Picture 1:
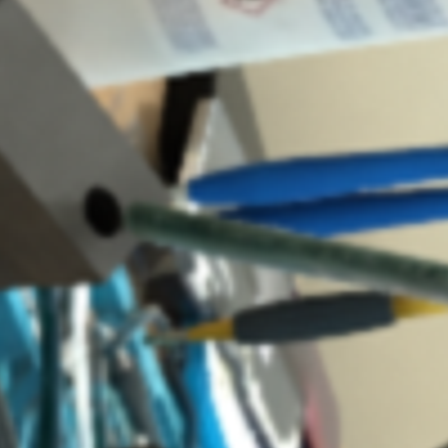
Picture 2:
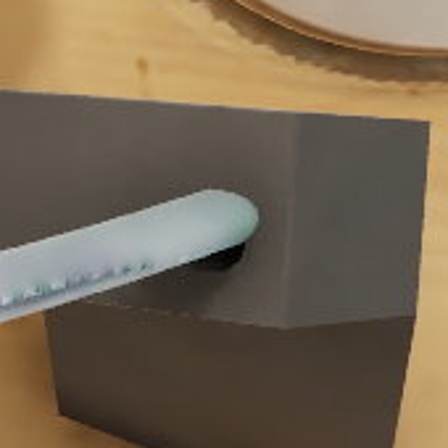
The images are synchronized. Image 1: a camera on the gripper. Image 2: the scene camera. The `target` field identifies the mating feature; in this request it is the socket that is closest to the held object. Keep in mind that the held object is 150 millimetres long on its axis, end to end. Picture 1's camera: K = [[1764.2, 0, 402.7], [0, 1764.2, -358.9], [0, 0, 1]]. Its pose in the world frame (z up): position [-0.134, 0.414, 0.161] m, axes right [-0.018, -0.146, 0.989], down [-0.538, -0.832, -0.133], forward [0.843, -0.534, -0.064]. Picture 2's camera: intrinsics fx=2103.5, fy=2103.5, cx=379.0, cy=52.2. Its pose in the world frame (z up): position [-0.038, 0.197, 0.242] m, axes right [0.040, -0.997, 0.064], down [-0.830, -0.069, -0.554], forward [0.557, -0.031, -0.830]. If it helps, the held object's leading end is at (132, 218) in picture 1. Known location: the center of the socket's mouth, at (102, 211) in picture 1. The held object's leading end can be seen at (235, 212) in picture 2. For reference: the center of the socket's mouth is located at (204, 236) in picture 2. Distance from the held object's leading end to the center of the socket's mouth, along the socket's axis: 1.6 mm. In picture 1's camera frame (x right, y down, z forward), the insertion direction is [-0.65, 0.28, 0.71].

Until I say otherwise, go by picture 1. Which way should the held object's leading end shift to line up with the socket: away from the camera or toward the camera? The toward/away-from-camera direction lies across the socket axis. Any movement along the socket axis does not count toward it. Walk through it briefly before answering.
Picture 1: leading end at (132, 218), socket at (102, 211)
Picture 2: leading end at (235, 212), socket at (204, 236)
Let g be the gap along the axis, d the offset away from picture 1's camera, and s the offset downward in picture 1
s ≈ 1.4 mm
In picture 1 it looks 4.4 mm out along the axis: 0.52 g + 0.85 d = 4.4
In picture 2 it looks -2.5 mm out along the axis: 0.56 g - 0.61 d - 0.56 s = -2.5
Solving: g = 1.5 mm, d = 4.2 mm
Answer: Toward
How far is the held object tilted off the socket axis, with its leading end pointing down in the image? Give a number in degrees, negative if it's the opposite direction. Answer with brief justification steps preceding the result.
Leading end at (132, 218)
50 mm back along its center line: (322, 264)
If it were straight, that would be at (336, 200)
The difference has a component of 62.7 px down in the image
At about 8.0 px/mm, that's 62.7 / 8.0 = 7.8 mm
Its tail end leans asin(7.8 / 50) = 9° that way, so its leading end points up in the image
Answer: -9
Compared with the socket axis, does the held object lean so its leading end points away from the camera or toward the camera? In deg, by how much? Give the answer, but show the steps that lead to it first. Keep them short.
Leading end at (132, 218)
50 mm back along its center line: (322, 264)
If it were straight, that would be at (336, 200)
The difference has a component of 15.3 px toward the camera
At about 5.97 px/mm, that's 15.3 / 5.97 = 2.6 mm
Its tail end leans asin(2.6 / 50) = 3° that way, so its leading end points away from the camera
Answer: 3° away
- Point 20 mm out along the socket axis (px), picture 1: (176, 204)
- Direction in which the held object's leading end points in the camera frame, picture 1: [-0.62, 0.13, 0.78]
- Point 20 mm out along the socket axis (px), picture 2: (54, 241)
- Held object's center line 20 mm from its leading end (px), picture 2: (104, 255)
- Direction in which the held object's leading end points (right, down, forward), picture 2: [0.42, -0.09, 0.91]
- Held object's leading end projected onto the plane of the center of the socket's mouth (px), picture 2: (245, 212)
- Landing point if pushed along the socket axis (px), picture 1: (127, 219)
